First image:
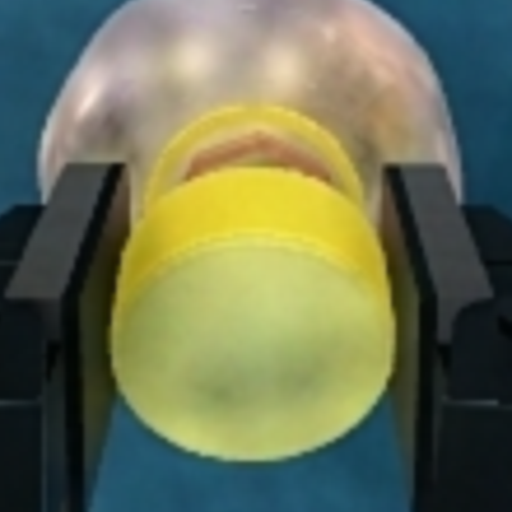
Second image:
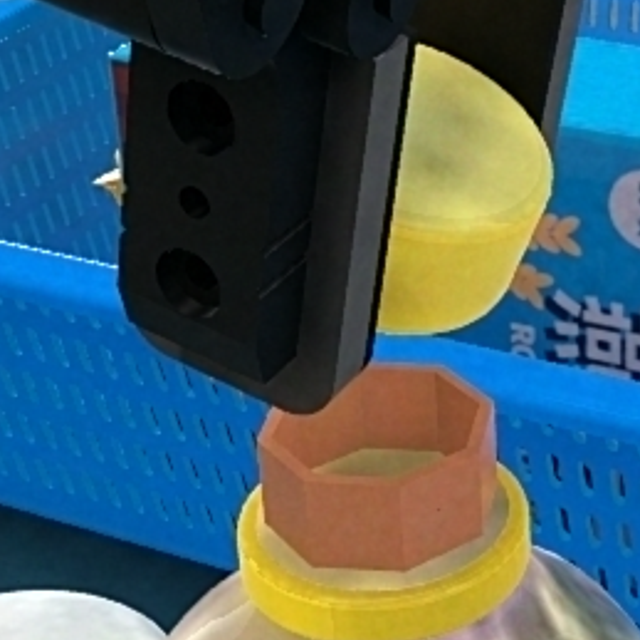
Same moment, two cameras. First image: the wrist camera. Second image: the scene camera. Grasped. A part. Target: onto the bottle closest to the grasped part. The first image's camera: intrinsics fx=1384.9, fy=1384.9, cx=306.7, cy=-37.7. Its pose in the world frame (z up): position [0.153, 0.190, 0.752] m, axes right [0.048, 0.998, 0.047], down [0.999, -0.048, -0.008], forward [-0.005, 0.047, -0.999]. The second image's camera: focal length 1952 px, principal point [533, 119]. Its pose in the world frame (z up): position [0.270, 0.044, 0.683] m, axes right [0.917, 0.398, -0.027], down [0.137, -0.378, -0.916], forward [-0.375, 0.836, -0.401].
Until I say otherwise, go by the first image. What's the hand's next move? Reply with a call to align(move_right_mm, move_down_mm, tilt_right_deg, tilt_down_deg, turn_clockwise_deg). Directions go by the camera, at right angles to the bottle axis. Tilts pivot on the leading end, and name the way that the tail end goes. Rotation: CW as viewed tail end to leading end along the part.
align(0.4, -0.3, 0, -24, 0)
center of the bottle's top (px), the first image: [254, 235]
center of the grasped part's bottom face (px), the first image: [252, 274]
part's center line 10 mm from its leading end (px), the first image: [253, 333]
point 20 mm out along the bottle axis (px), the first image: [256, 269]
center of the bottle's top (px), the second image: [376, 420]
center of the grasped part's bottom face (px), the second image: [364, 233]
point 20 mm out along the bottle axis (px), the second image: [364, 242]
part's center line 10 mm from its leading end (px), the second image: [396, 153]
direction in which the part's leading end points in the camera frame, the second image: [-0.34, 0.77, 0.54]
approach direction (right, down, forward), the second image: [0.03, 0.92, 0.40]
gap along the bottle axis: 21 mm
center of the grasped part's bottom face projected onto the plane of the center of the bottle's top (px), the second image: [377, 423]
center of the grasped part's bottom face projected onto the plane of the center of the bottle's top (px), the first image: [251, 237]
